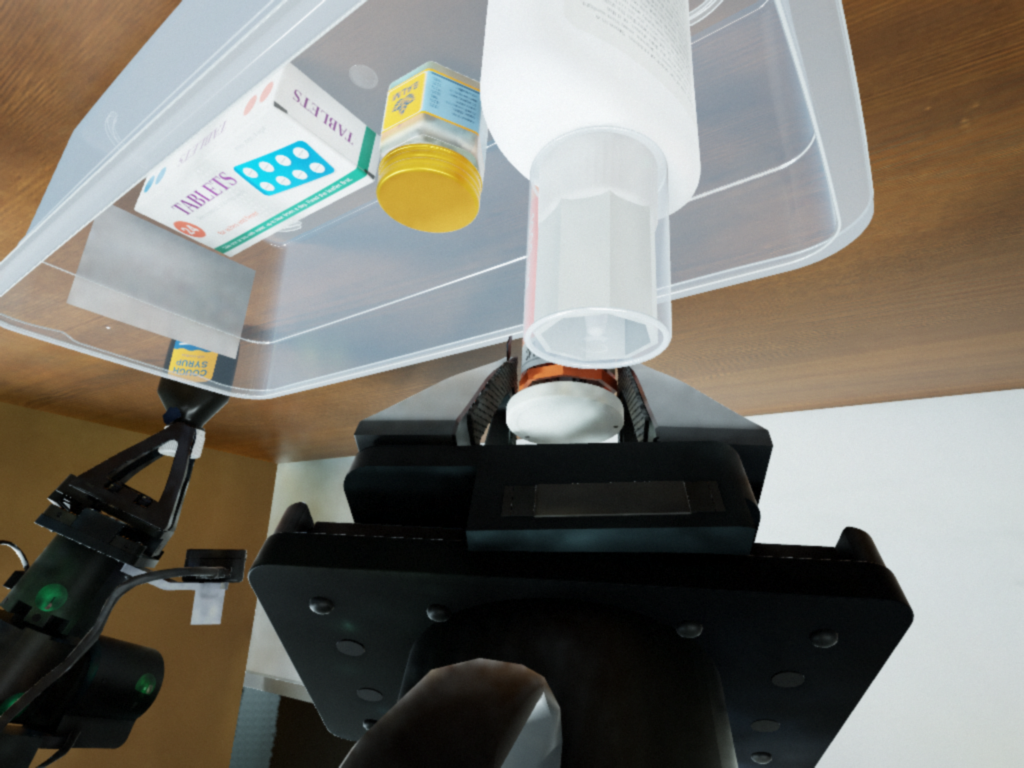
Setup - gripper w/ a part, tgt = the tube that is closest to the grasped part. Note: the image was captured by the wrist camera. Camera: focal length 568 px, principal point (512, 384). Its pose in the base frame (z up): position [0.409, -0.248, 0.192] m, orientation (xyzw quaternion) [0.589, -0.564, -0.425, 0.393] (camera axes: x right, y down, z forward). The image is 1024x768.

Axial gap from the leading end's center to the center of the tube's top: 0.48 cm
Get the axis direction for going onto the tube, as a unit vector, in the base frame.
[0.00, 0.00, -1.00]
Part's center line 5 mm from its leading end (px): (564, 424)
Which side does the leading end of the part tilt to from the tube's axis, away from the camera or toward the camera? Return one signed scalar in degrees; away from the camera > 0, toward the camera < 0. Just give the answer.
10.4
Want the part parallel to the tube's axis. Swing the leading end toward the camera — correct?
Yes
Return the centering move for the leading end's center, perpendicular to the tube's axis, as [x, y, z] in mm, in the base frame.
[2.3, -0.4, 0.0]
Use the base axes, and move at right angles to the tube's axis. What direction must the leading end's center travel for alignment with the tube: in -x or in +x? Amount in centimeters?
0.23 cm +x
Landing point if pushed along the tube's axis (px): (564, 393)
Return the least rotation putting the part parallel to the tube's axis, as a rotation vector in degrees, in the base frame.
[0, -10, 0]
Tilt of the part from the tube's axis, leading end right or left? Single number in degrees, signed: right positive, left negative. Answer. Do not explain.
-1.2
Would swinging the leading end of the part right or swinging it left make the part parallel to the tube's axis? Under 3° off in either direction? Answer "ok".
ok
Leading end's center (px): (564, 409)
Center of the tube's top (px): (567, 391)
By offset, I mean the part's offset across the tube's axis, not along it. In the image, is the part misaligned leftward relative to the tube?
Yes
